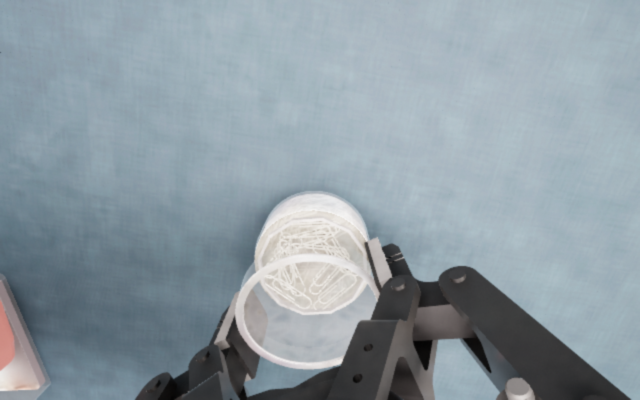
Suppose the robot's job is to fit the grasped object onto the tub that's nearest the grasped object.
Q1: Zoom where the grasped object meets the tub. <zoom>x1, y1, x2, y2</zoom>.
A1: <zoom>170, 150, 420, 400</zoom>
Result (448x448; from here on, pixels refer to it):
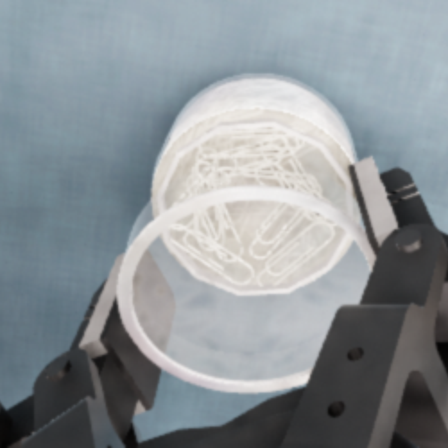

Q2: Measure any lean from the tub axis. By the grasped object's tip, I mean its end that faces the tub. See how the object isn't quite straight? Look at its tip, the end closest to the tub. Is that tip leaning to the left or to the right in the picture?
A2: Left

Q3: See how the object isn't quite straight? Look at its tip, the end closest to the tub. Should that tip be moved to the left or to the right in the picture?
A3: Right

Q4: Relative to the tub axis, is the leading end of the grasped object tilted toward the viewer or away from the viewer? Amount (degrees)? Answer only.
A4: toward, 5.9 degrees

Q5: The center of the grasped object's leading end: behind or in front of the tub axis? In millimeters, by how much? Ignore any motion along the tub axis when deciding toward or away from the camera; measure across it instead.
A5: behind, 3 mm

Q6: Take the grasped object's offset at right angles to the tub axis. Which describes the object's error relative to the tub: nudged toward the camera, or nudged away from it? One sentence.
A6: It's nudged away from the camera.

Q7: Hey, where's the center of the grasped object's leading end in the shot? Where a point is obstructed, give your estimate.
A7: (252,264)

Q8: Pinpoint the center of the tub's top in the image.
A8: (255,213)

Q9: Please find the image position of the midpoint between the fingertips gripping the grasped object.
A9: (257,237)

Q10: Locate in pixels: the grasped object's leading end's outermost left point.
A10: (126,260)

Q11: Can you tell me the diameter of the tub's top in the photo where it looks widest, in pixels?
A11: 200 px

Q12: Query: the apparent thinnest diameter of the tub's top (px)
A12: 173 px

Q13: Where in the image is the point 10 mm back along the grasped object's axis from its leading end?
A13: (253,294)

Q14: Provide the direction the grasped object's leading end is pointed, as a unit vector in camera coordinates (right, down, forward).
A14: [-0.04, -0.42, 0.91]

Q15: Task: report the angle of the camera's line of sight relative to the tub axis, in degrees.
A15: 30.7 degrees

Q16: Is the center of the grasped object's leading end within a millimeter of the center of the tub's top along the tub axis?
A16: no

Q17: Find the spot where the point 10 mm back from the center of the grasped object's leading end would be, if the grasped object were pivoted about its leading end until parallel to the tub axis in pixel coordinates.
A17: (250,290)

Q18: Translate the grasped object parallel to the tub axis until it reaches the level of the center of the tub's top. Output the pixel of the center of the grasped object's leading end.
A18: (255,224)

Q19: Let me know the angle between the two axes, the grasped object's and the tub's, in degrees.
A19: 7.3 degrees
